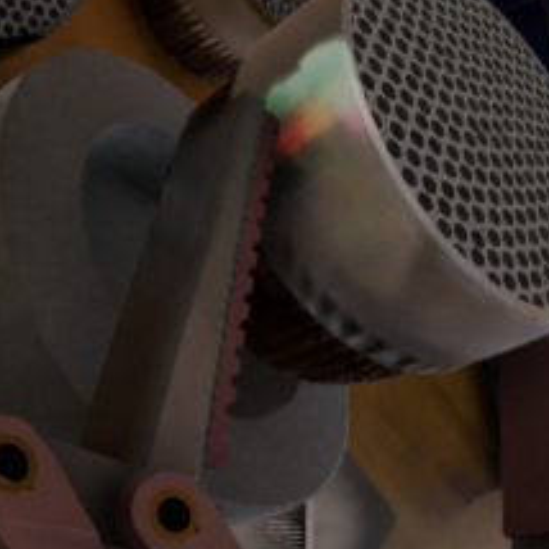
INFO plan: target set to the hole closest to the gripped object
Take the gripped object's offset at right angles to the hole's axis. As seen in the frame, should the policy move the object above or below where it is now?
Above
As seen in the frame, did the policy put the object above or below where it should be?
Below
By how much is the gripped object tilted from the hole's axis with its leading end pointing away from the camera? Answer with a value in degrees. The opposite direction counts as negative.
20
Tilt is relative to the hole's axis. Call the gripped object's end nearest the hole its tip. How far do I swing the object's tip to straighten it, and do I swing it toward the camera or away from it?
20°, toward the camera
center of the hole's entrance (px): (203, 264)
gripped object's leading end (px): (303, 231)
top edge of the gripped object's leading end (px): (225, 92)
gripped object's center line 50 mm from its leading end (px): (469, 135)
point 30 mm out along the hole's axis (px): (300, 211)
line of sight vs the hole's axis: 60°
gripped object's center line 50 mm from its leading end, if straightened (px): (489, 122)
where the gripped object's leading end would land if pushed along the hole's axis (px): (210, 280)
